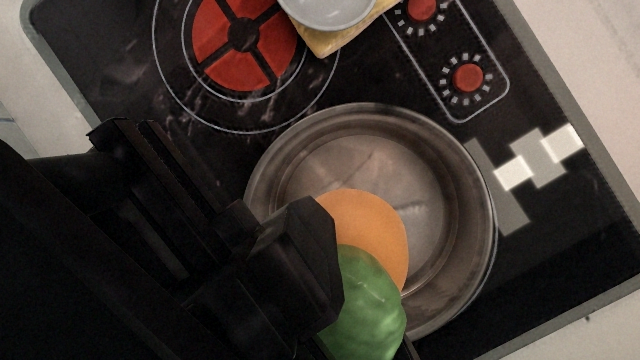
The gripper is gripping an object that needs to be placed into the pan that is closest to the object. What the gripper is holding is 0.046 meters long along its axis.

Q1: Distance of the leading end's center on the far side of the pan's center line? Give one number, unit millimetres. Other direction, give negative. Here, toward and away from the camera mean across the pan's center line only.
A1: -1
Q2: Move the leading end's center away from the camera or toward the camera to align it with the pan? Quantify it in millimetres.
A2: Away, 1 mm
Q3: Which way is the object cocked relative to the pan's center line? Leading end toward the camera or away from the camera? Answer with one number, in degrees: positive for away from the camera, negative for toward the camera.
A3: -10.5
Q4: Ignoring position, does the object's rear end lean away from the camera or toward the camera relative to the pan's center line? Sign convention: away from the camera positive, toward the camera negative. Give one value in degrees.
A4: 10.5
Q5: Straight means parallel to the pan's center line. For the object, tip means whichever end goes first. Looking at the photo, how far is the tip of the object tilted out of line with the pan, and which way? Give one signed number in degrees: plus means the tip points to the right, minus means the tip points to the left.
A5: 6.1°
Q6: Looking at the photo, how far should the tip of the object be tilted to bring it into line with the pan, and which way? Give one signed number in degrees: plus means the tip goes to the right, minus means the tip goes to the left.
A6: -6.1°
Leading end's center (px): (350, 238)
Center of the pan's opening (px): (363, 231)
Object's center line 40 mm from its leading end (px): (331, 321)
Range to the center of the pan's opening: 12.2 cm
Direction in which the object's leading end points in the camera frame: [0.20, -0.29, 0.94]
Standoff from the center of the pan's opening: 12 mm
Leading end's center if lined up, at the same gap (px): (364, 241)
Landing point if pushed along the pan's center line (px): (350, 229)
